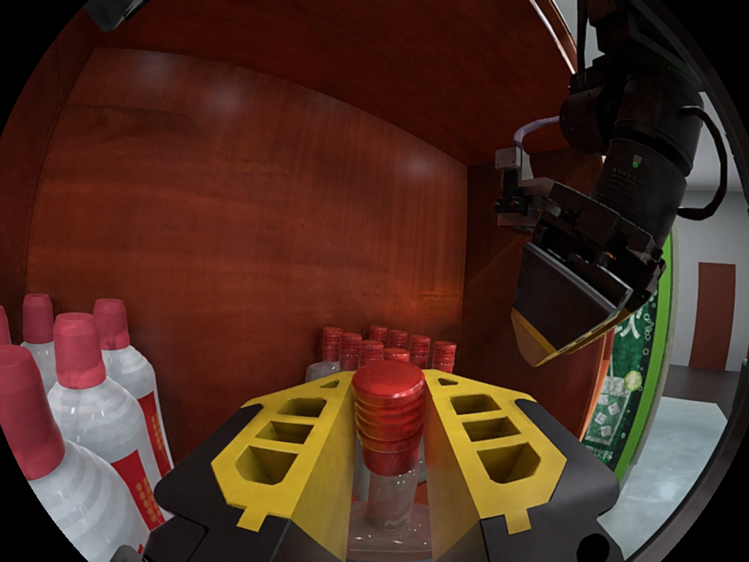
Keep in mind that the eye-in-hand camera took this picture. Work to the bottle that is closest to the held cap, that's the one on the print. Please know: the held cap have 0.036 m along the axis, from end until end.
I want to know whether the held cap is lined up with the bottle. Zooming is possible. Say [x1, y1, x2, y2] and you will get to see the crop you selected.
[310, 360, 470, 520]
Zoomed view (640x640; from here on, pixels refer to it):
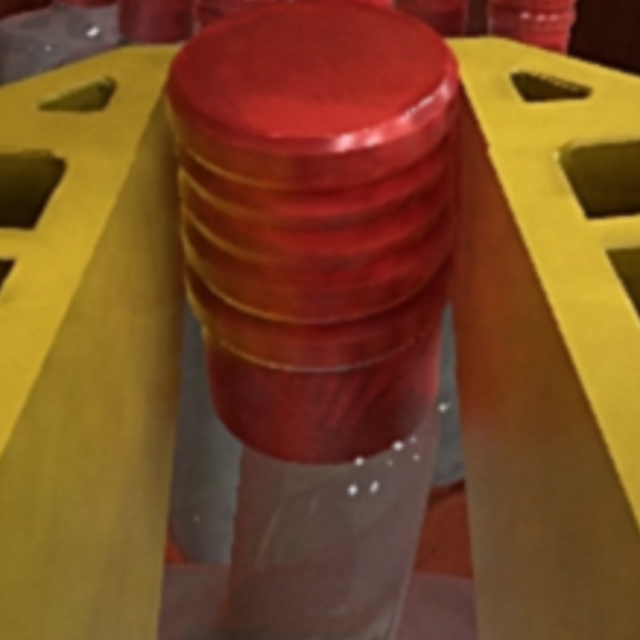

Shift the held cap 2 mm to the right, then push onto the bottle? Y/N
No. Tilt the held cap's top 6 deg to the right and 12 deg further from the camera, pivoting on its leading end. Then make that move, and slide it straight on.
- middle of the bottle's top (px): [344, 415]
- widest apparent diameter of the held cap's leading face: 227 px
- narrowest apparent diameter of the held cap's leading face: 156 px
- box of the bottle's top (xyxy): [245, 361, 442, 475]
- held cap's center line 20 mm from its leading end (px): [318, 227]
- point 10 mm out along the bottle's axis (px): [356, 331]
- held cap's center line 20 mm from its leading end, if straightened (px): [346, 203]
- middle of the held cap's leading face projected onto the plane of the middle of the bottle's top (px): [320, 415]
